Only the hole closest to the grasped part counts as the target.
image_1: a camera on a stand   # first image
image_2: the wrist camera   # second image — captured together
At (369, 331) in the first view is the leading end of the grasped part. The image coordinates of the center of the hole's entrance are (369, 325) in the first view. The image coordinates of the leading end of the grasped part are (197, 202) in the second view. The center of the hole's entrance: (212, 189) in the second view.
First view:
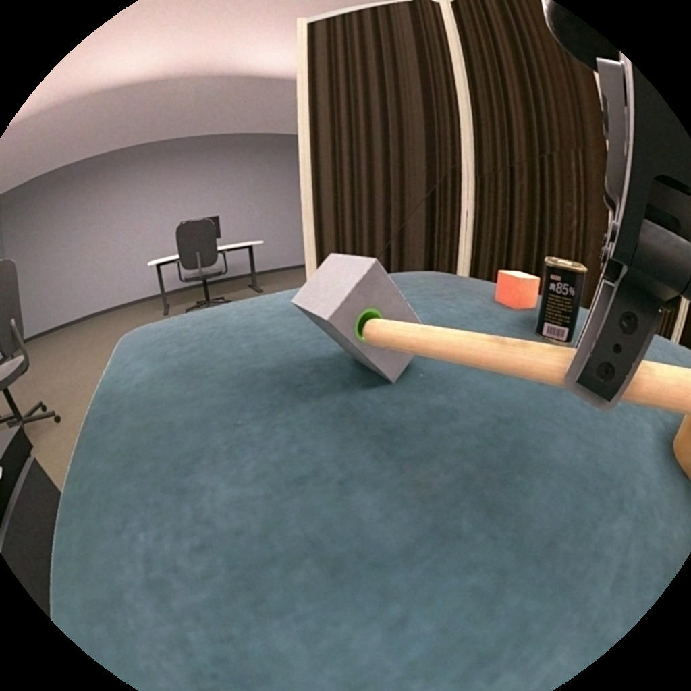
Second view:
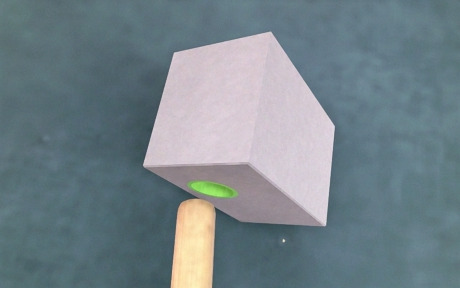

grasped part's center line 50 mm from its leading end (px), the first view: (442, 342)
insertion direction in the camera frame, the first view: [-0.54, -0.33, 0.77]
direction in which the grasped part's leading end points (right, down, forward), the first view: [-0.62, -0.15, 0.77]
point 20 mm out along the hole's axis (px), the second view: (203, 237)
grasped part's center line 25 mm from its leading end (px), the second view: (192, 264)
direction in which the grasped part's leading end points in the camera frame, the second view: [0.03, -0.86, 0.50]
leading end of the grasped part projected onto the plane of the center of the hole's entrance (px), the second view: (200, 187)
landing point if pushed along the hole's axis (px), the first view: (362, 327)
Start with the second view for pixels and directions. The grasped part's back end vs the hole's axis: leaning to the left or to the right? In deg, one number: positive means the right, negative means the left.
7
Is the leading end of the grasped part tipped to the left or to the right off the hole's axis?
left
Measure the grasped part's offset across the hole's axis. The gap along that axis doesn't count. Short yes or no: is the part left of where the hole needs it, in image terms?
Yes
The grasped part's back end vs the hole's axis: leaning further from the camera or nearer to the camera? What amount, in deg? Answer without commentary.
nearer, 9 degrees
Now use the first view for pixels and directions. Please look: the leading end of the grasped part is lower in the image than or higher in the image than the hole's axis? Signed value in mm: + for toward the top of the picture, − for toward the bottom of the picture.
-2.8
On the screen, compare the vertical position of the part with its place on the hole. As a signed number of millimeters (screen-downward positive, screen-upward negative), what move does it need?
-2.8 mm
